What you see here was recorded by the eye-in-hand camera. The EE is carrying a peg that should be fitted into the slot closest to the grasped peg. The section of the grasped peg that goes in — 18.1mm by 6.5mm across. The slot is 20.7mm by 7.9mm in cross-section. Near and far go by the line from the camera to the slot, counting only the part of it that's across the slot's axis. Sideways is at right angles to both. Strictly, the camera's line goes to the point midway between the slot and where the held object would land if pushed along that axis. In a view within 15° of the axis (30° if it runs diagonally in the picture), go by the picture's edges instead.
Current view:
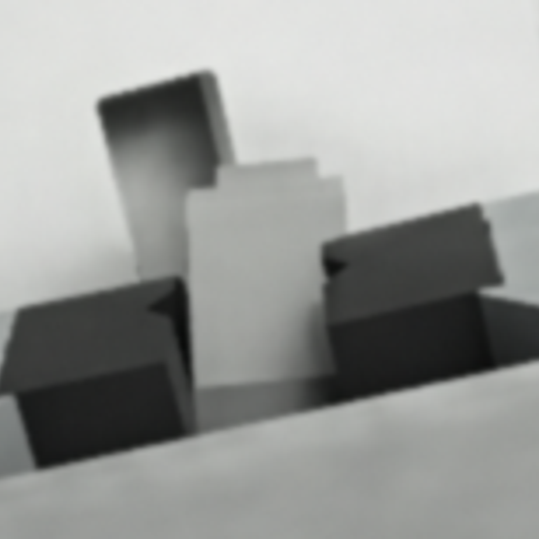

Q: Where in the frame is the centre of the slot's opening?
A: [191, 234]
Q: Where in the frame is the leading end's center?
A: [280, 295]
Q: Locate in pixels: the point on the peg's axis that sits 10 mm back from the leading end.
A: [281, 353]
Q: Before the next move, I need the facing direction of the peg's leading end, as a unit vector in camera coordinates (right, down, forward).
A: [0.00, -0.35, 0.94]
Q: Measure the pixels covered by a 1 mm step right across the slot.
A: 15.4
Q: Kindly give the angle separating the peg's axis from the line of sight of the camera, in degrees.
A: 20
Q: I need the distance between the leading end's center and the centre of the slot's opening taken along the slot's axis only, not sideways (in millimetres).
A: 3
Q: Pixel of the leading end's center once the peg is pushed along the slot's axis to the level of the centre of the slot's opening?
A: [270, 279]
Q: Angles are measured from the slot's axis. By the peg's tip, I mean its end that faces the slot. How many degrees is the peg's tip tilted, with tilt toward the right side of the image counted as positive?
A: 10°
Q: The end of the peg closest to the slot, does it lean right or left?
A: It leans right.
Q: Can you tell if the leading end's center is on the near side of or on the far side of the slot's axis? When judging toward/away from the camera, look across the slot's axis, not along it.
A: far side
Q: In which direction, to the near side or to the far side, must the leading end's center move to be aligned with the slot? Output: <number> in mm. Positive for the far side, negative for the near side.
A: -5
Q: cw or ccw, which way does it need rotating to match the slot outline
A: ccw
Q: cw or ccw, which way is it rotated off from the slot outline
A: cw
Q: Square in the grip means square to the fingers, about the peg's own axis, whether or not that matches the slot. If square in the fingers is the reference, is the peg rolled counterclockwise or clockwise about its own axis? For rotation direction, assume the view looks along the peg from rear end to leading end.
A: clockwise
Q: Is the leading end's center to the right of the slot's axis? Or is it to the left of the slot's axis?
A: right
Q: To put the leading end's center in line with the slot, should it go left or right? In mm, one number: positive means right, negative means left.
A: -3
